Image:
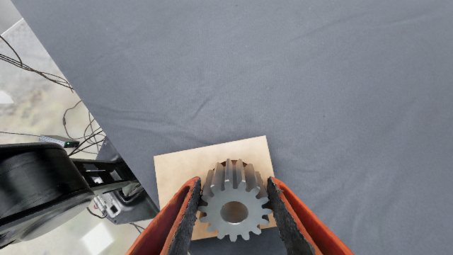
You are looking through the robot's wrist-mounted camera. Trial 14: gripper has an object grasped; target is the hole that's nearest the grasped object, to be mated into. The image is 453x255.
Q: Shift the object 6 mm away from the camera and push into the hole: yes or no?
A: No. Swing the object's tail end 19° towards the camera, pivoting on its leading end. Then make that move, and slide it straight in.
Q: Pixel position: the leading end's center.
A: (233, 183)
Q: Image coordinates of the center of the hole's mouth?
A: (233, 187)
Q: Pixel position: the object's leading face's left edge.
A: (205, 183)
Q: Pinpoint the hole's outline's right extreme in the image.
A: (260, 187)
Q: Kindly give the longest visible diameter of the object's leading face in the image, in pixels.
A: 57 px
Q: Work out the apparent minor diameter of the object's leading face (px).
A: 49 px
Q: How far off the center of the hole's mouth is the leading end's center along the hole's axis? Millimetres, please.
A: 10 mm
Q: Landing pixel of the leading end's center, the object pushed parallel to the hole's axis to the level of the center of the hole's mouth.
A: (233, 180)
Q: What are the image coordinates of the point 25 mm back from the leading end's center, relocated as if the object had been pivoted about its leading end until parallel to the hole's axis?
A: (233, 198)
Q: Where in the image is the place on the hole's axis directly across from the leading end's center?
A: (233, 191)
